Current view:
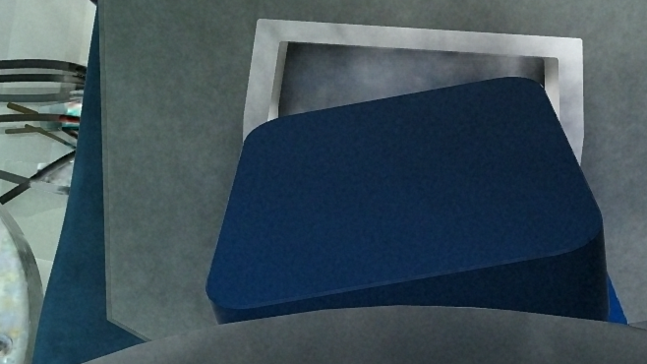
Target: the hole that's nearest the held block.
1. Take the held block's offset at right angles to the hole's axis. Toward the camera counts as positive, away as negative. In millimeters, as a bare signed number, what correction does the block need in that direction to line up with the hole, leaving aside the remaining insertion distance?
4.6

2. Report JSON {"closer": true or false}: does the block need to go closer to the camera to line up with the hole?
{"closer": true}

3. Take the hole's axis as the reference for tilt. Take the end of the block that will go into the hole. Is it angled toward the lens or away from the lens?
Toward the lens

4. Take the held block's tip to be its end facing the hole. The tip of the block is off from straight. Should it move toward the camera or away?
away

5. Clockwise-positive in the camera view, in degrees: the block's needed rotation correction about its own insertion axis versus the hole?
14°

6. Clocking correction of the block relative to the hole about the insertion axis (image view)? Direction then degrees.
CW 14 deg
